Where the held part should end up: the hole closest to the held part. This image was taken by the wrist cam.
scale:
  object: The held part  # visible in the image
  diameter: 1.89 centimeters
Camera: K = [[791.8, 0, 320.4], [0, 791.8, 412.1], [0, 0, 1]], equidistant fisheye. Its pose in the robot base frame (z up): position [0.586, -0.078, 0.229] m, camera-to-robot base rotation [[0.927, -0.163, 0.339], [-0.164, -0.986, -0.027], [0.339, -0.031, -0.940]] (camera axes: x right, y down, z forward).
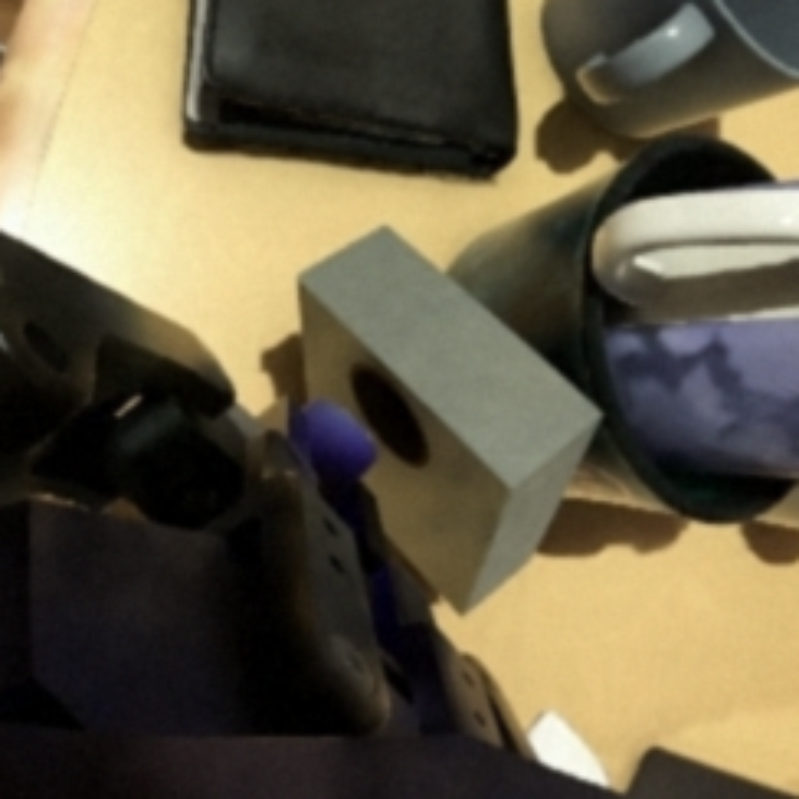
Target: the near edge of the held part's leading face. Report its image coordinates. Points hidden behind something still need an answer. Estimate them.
(357, 419)
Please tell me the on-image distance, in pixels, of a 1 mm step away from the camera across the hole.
1.6
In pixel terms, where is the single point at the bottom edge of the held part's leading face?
(374, 462)
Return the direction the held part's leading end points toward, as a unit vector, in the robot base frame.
[0.84, 0.53, -0.12]
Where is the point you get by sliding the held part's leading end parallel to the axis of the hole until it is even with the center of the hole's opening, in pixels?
(389, 400)
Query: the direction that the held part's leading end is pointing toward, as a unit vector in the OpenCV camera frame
[0.65, -0.66, 0.38]
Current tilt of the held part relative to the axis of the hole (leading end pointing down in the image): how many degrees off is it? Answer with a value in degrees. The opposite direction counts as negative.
-11
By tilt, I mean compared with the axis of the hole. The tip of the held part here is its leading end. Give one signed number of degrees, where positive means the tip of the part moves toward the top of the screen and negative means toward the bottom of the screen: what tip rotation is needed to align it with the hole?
-11
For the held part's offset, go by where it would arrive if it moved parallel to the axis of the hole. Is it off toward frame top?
Yes
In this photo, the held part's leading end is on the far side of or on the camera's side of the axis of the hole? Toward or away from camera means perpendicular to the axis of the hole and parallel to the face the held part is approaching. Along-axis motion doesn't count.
Camera's side
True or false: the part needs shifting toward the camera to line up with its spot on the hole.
False
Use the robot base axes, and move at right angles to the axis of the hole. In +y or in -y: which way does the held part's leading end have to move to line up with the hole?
-y
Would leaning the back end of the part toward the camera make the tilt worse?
Yes
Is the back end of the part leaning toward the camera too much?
Yes
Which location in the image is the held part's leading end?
(343, 431)
